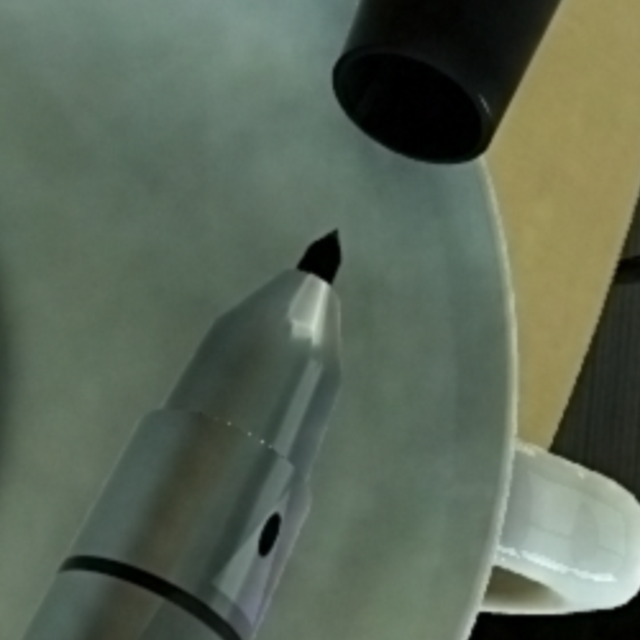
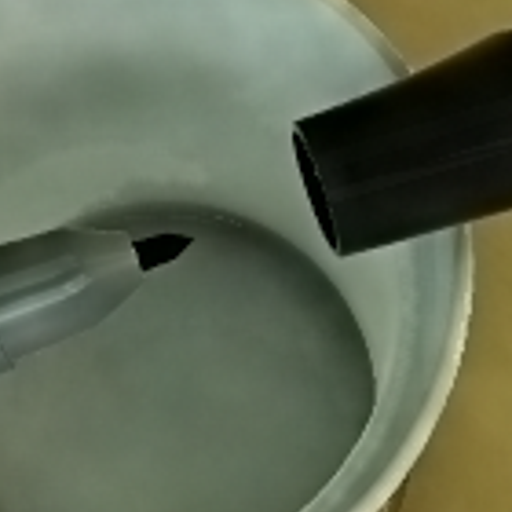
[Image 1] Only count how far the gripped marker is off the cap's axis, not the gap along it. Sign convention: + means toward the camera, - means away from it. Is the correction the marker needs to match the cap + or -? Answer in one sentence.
The correction is +.

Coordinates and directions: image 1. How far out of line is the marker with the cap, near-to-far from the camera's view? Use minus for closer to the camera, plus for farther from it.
+1.6 mm

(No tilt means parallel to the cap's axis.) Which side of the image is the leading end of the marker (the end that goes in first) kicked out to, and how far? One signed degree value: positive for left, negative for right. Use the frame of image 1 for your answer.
2°

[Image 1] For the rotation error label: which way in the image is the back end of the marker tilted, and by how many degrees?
Right, 2°

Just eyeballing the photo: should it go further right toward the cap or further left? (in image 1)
It should go further right.

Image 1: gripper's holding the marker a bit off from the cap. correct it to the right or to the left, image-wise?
to the right
